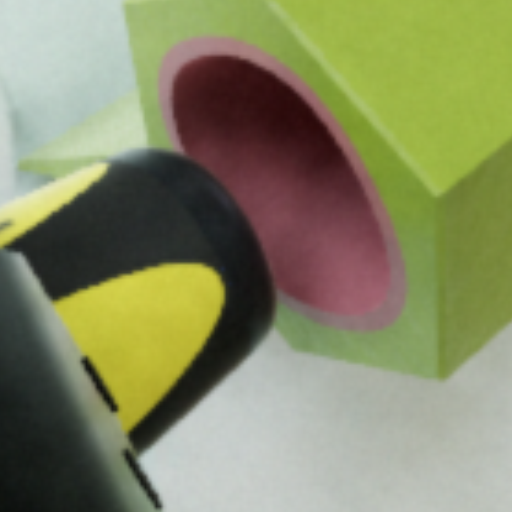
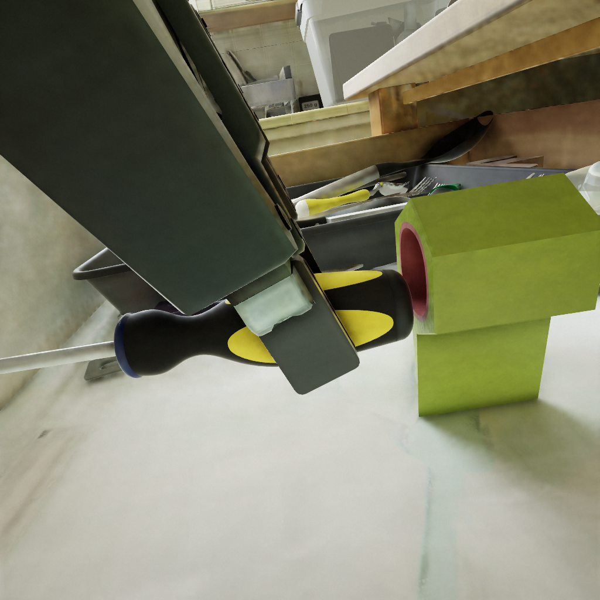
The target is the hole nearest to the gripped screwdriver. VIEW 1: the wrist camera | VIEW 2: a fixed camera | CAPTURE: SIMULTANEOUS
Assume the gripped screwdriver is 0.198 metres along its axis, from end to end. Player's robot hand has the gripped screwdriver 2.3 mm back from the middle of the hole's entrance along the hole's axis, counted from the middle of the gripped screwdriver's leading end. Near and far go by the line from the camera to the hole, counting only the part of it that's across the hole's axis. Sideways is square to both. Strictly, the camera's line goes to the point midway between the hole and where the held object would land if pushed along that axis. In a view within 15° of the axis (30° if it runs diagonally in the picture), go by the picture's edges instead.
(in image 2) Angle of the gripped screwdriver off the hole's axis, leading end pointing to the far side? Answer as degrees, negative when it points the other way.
-1
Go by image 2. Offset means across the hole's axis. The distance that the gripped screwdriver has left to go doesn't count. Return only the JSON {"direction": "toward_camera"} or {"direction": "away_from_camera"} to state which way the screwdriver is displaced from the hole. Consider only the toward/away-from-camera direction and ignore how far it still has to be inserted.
{"direction": "away_from_camera"}
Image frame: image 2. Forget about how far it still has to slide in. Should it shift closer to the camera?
Yes
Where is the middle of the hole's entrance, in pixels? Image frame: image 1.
(275, 188)
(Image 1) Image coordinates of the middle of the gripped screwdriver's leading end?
(221, 226)
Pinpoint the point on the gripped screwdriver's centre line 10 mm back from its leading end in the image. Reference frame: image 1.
(143, 279)
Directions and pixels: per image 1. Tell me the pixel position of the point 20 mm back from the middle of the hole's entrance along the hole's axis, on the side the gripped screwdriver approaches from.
(108, 304)
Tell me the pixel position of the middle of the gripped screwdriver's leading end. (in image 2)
(409, 302)
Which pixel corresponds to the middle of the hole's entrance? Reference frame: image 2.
(412, 271)
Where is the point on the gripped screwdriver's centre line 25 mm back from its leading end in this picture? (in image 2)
(334, 313)
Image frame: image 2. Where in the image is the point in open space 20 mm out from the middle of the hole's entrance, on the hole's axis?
(351, 281)
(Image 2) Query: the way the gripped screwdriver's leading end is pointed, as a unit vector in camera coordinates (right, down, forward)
[0.99, -0.16, -0.05]
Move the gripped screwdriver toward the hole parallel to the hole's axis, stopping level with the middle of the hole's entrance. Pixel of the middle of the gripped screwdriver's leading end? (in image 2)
(416, 300)
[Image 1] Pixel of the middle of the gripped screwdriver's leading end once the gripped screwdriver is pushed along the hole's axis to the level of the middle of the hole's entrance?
(238, 213)
